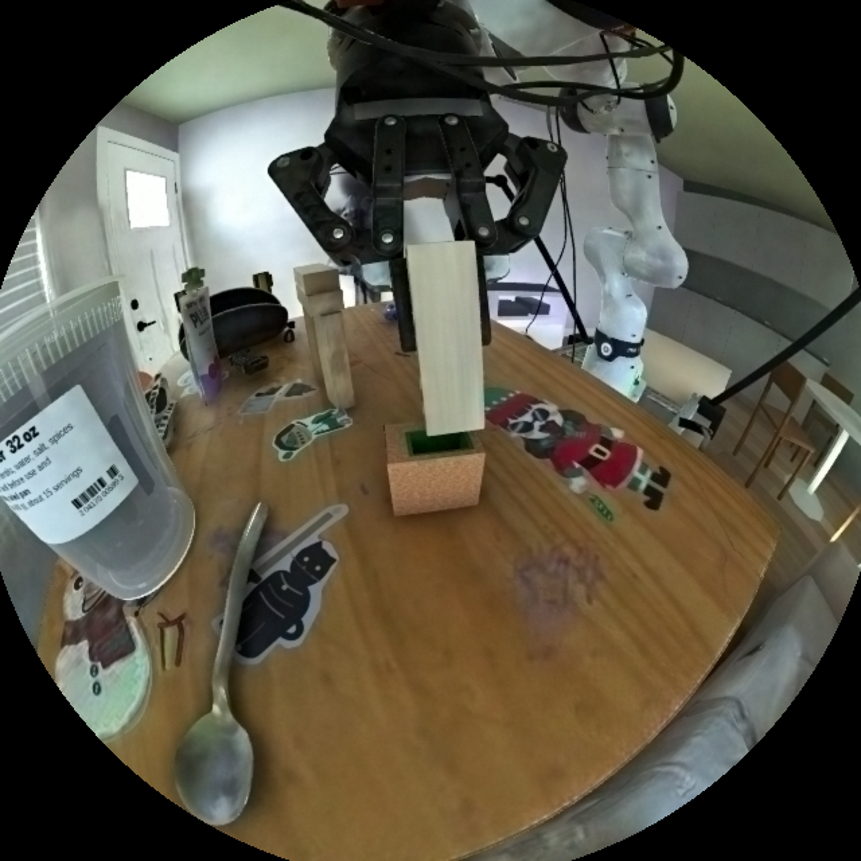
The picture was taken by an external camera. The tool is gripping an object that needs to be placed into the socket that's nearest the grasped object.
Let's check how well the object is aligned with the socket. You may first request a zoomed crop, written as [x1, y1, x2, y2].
[340, 200, 640, 500]
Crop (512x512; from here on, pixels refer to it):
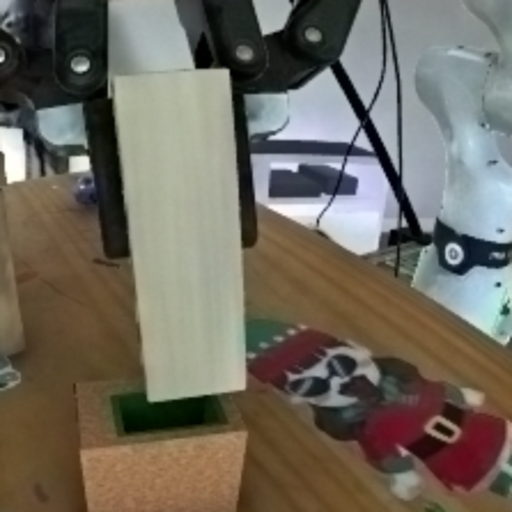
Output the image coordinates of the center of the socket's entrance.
(167, 409)
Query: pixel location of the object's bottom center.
(193, 384)
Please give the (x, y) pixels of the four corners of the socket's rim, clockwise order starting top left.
(117, 397), (206, 387), (220, 422), (124, 433)
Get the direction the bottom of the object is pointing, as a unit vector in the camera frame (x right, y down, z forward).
[0.10, 0.89, 0.45]
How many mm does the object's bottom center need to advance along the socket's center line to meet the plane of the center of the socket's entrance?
12.1 mm
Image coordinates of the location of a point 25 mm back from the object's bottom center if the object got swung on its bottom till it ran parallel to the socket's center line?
(196, 296)
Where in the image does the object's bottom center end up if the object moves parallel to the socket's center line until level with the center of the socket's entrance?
(191, 420)
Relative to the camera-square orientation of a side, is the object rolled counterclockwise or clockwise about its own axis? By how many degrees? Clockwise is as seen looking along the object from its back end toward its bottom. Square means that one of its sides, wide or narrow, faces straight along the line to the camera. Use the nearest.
8° counterclockwise
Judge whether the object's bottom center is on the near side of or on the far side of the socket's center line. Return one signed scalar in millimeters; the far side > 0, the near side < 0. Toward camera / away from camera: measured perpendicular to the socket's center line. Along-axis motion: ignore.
-4.6
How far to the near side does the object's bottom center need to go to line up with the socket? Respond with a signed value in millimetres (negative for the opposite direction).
-4.6
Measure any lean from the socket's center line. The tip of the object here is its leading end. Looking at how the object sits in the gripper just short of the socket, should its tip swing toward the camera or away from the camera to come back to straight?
Its tip should swing 10° away from the camera.
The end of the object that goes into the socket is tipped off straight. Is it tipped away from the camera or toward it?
toward
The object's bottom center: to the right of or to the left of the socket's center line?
right
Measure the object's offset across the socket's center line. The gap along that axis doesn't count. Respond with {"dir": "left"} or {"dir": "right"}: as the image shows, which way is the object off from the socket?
{"dir": "right"}
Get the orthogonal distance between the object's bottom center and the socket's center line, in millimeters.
8.0
